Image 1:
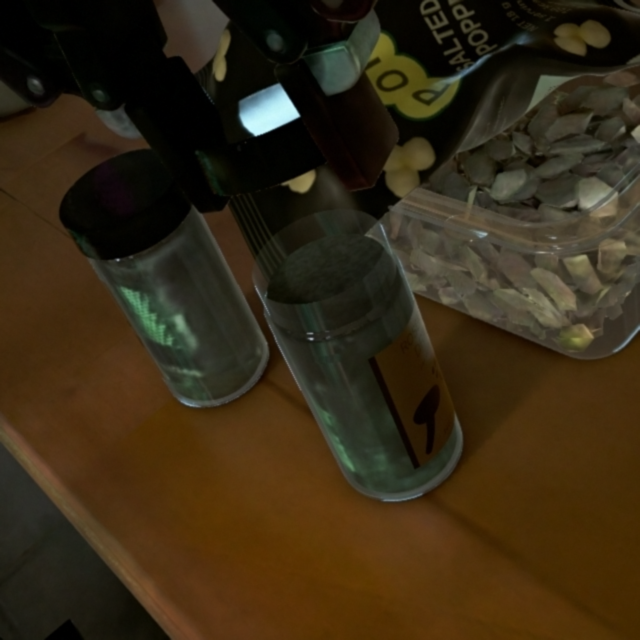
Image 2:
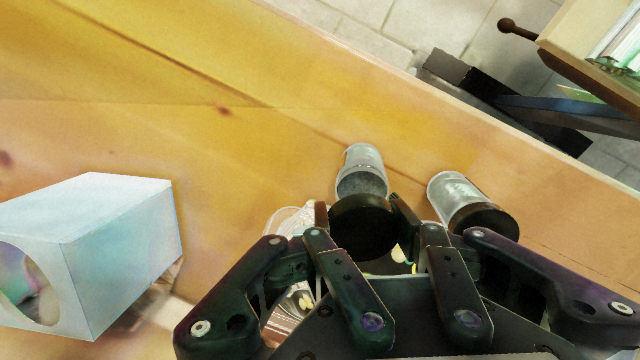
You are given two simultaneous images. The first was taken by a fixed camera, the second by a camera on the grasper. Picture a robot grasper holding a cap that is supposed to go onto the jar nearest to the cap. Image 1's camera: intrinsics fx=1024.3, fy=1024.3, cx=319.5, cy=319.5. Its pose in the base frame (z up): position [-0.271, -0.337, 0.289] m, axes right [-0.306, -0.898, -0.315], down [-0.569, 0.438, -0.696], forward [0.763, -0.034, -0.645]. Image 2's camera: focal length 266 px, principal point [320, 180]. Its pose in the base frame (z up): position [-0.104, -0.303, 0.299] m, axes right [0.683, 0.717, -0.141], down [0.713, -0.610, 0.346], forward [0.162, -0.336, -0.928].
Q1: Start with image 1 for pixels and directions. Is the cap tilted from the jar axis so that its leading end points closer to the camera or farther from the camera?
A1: Closer

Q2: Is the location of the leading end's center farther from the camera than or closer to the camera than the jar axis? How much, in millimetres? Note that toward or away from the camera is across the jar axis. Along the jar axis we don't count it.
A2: Farther, 2 mm

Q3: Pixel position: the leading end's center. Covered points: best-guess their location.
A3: [287, 153]

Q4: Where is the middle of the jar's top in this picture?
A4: [327, 276]

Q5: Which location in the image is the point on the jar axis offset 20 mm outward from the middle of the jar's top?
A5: [304, 223]

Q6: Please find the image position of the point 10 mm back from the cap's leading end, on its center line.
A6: [272, 118]

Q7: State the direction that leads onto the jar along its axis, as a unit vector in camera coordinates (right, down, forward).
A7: [0.31, 0.70, 0.65]

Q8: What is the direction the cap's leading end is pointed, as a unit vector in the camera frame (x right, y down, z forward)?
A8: [0.37, 0.82, 0.43]

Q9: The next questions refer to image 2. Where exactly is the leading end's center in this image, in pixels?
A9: [359, 222]

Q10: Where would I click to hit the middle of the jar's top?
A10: [361, 191]

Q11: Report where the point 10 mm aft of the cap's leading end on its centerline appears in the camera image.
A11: [362, 233]

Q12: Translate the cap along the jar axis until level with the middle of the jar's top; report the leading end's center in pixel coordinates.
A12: [359, 195]

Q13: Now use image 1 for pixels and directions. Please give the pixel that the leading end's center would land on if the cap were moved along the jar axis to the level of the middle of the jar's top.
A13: [335, 268]
